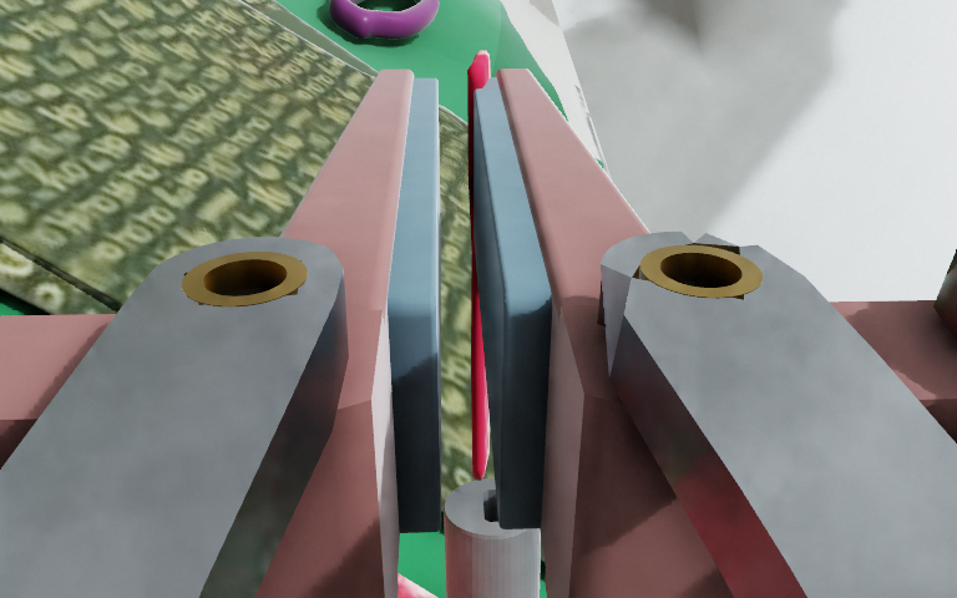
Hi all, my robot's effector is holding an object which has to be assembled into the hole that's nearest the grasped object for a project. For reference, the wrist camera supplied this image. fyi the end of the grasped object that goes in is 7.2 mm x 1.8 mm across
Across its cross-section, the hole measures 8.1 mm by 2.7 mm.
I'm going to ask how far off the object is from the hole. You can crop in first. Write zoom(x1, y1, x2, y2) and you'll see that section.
zoom(300, 268, 630, 598)
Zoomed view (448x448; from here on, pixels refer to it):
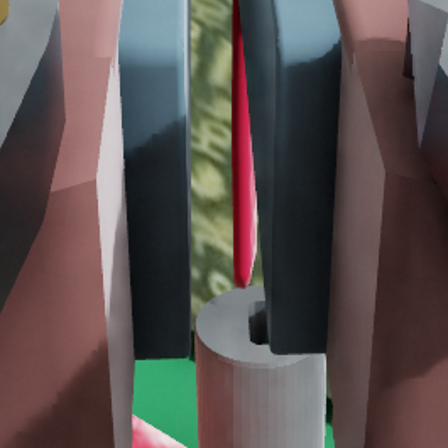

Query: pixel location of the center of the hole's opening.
(260, 322)

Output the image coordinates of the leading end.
(245, 273)

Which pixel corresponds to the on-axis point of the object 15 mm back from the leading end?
(245, 160)

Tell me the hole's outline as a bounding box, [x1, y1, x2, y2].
[247, 301, 274, 344]

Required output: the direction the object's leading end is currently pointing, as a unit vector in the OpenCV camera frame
[0.00, 0.90, 0.44]

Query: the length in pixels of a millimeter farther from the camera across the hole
5.4

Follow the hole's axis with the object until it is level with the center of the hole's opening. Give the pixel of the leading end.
(245, 298)

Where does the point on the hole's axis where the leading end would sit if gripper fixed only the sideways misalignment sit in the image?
(260, 296)

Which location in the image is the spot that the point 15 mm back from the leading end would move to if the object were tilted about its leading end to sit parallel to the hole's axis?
(243, 155)

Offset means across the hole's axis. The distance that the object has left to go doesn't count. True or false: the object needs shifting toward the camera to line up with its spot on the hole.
True

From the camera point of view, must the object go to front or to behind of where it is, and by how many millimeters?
To front, 4.6 mm

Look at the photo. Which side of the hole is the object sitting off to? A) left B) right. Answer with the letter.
A

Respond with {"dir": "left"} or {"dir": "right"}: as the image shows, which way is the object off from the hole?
{"dir": "left"}

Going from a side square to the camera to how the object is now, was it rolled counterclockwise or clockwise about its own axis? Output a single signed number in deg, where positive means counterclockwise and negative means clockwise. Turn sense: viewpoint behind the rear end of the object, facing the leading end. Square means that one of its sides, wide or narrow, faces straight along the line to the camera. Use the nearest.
-10

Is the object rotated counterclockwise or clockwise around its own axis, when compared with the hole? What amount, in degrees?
12° clockwise

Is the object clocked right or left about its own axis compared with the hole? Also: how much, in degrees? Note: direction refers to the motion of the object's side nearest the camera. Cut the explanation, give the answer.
12° left

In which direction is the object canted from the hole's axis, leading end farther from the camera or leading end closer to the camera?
Farther
